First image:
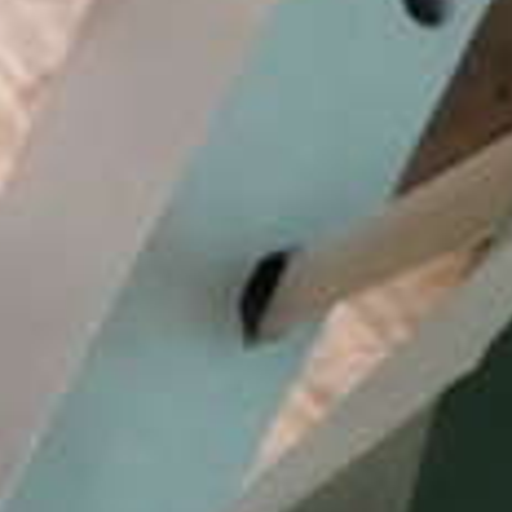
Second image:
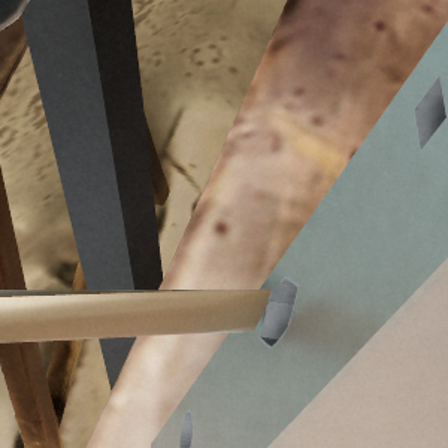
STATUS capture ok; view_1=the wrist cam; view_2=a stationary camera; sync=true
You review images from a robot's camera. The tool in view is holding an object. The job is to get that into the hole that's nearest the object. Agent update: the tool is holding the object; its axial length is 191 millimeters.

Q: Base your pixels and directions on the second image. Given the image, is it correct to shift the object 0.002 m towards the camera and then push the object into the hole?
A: No. That move goes the wrong way. Tilt the object's tail end 9.0 degrees up in the image and 4.1 degrees towards the camera, pivoting on its leading end. Shift the object 0.002 m away from the camera. Then guide it straight in.
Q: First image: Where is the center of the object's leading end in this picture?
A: (272, 301)
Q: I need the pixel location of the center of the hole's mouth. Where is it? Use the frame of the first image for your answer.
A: (273, 296)
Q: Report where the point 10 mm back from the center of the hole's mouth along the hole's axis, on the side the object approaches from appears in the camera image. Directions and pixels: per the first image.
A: (310, 292)
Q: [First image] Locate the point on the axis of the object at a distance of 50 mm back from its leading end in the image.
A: (479, 197)
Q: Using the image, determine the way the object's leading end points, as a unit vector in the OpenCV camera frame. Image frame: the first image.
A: [-0.50, 0.30, 0.81]
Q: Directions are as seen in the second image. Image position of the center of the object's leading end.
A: (262, 311)
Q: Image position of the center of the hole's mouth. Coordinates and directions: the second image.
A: (278, 313)
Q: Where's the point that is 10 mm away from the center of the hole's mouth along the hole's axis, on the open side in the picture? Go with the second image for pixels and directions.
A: (215, 304)
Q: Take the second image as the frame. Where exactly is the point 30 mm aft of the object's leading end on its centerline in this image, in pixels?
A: (58, 315)
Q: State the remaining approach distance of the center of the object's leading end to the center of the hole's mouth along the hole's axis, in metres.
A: 0.003 m
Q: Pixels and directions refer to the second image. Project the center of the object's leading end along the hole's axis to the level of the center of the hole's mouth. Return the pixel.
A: (282, 314)
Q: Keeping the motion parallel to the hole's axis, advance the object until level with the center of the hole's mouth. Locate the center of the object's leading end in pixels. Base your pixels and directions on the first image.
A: (261, 303)
